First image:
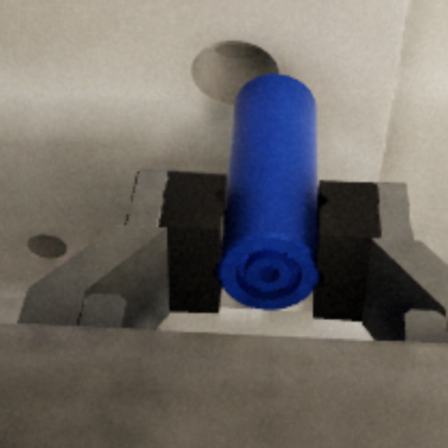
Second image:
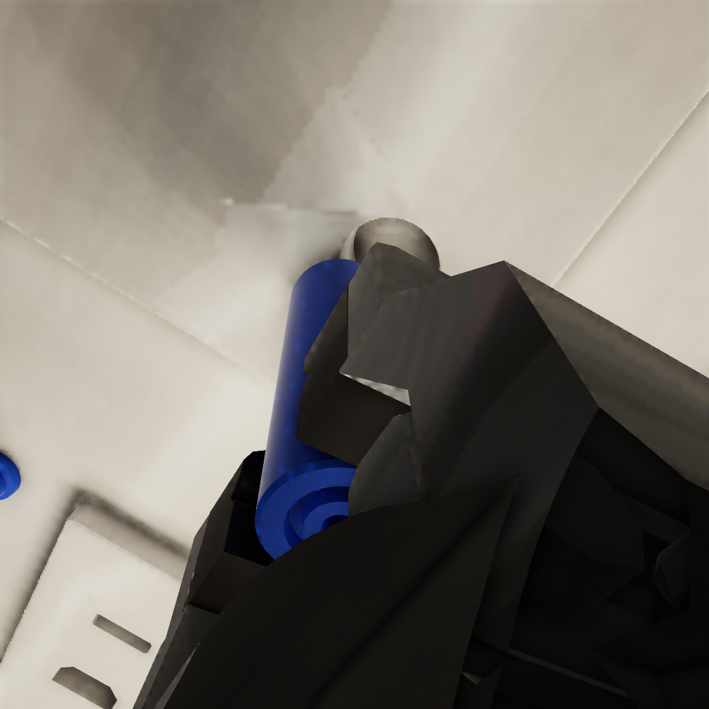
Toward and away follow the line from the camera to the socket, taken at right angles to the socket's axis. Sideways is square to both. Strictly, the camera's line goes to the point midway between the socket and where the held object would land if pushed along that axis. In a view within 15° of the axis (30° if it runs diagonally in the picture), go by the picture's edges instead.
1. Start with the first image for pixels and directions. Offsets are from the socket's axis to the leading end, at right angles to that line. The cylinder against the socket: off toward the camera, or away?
away
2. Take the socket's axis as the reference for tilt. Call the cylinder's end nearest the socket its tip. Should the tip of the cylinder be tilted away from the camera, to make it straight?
No
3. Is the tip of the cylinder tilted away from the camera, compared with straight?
Yes
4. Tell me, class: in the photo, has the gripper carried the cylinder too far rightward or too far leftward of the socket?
It has carried it too far rightward.
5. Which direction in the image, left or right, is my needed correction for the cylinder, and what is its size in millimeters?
Left, 8.2 mm
